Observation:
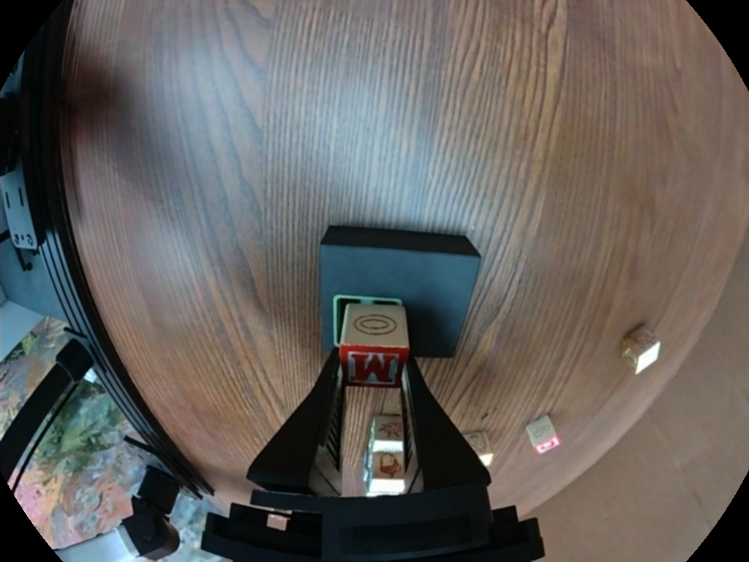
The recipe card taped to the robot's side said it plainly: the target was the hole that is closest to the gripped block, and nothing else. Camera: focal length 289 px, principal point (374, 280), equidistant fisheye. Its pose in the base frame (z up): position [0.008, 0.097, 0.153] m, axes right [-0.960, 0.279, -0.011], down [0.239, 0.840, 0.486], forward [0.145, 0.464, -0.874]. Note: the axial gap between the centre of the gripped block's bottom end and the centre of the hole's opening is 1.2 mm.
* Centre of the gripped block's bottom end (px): (374, 325)
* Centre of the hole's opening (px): (366, 324)
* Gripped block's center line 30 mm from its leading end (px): (373, 368)
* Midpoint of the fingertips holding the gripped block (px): (372, 356)
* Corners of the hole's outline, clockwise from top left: (336, 297), (399, 301), (392, 348), (336, 344)
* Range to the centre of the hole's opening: 15.7 cm
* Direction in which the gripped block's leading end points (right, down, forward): [0.02, -0.54, 0.84]

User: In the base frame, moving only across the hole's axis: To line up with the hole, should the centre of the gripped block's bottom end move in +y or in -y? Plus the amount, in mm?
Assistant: -y, 1.3 mm

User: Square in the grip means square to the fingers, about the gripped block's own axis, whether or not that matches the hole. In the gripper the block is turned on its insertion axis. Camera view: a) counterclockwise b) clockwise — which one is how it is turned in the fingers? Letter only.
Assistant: b

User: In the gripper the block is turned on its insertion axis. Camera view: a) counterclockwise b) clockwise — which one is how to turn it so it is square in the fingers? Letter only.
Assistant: a

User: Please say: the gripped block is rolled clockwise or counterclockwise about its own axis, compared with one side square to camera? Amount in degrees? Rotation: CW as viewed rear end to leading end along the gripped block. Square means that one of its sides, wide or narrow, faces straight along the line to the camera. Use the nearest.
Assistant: Clockwise, 1°

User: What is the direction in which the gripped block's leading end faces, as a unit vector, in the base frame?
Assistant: [-0.03, -0.06, -1.00]

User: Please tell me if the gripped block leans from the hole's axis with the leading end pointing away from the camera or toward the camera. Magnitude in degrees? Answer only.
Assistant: Toward, 4°

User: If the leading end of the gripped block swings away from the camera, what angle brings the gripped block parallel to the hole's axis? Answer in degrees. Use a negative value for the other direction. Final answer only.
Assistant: 4

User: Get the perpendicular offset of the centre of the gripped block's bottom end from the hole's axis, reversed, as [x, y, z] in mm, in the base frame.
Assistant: [4.4, -1.3, 0.0]

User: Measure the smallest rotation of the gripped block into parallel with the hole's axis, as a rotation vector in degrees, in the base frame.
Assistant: [3, -2, 0]

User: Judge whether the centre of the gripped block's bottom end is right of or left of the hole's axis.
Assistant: Right

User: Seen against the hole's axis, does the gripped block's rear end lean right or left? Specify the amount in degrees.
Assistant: Left, 1°
